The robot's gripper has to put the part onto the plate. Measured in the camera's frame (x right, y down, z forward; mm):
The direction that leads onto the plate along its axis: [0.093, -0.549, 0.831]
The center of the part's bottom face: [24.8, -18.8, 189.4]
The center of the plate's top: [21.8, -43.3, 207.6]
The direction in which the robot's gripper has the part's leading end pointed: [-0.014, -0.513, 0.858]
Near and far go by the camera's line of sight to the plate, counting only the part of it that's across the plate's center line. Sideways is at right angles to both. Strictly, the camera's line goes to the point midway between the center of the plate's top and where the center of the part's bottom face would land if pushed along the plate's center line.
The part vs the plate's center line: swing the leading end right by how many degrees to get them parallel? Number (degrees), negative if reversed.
6.3
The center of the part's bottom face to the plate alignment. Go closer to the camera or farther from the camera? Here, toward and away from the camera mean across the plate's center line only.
Closer
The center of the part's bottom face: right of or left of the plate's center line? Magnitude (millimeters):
4.8 mm right
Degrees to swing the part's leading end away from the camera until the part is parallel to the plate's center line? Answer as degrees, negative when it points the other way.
-2.1
